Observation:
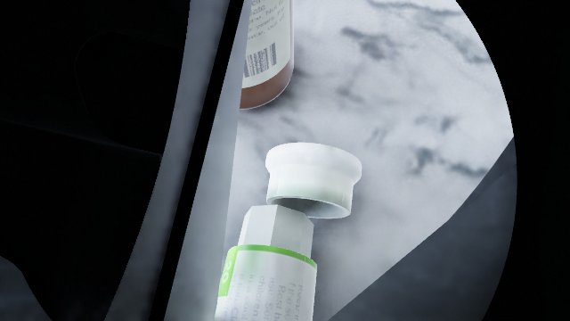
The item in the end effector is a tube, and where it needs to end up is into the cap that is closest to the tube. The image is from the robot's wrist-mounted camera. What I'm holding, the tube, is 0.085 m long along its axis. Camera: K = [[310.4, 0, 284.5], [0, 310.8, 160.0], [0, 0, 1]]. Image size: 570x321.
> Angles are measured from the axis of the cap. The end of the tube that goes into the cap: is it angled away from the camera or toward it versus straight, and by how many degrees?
Away from the camera, 13°

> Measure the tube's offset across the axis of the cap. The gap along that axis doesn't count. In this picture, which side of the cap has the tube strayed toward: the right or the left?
It has strayed toward the left.

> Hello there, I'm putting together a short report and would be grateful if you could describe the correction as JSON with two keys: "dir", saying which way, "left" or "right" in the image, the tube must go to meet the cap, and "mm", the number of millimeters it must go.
{"dir": "right", "mm": 9.1}
